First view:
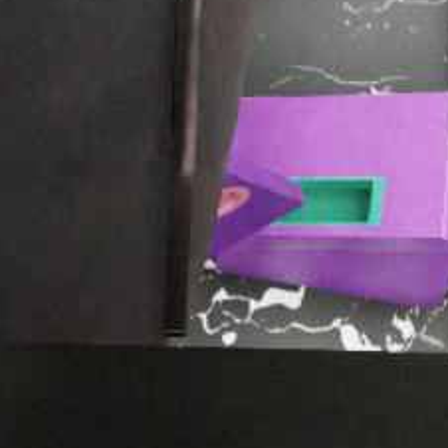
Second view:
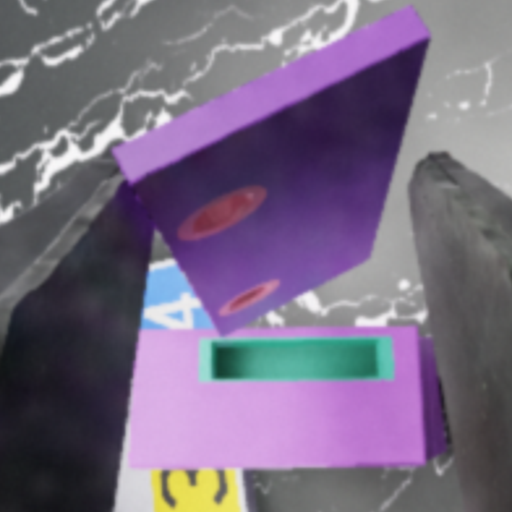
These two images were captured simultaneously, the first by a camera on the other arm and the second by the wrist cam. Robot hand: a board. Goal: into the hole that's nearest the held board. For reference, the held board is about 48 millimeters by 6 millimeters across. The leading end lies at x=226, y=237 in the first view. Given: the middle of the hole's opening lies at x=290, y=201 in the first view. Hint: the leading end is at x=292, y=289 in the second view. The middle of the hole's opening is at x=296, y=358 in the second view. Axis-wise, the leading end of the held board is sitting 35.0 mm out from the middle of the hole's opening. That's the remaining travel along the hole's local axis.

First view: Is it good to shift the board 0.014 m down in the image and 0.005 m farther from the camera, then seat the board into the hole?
No. That move goes the wrong way. Roll the board 27.6° clockwise, as seen from its tail end. Move the board 0.014 m up in the image and 0.005 m farther from the camera. Then guide it straight in.
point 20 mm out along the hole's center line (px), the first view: x=260, y=188
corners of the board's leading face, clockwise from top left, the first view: x=146, y=270, x=300, y=183, x=306, y=204, x=150, y=292
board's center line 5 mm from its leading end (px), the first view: x=217, y=234
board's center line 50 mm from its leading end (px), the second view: x=288, y=242
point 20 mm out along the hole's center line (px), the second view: x=295, y=349
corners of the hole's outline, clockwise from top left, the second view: x=211, y=341, x=380, y=338, x=381, y=377, x=210, y=379
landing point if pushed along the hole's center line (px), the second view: x=293, y=311
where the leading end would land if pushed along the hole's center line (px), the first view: x=283, y=254
